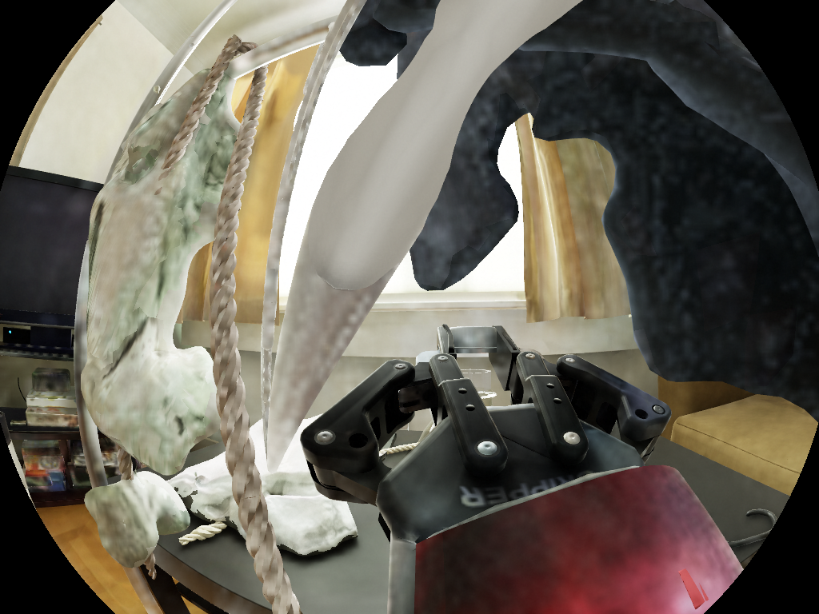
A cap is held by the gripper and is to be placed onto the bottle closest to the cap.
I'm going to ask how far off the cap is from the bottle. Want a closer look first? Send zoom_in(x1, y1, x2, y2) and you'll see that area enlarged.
zoom_in(420, 300, 520, 400)
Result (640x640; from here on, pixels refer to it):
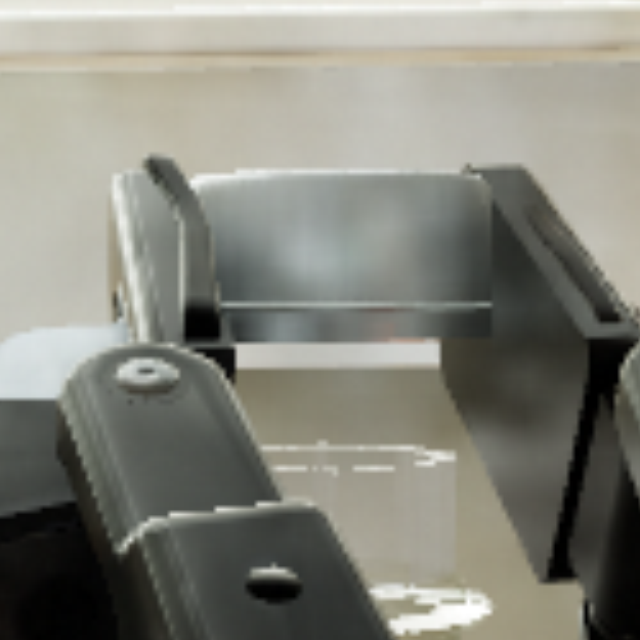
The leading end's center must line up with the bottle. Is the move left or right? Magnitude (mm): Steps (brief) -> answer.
Leading end at (332, 338), bottle at (327, 456)
Gap along the axis ≈ 10.8 mm
Pushed straight on, it lands at (331, 459)
Its miss has a component of 4.4 px right
Scale that way ≈ 11.2 px/mm
Offset = 4.4 / 11.2 = 0.4 mm
So: left, 0.4 mm
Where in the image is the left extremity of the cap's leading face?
(171, 339)
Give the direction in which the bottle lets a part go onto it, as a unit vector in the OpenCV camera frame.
[-0.01, 0.99, -0.11]
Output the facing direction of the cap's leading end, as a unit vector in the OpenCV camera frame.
[0.00, 0.99, -0.13]
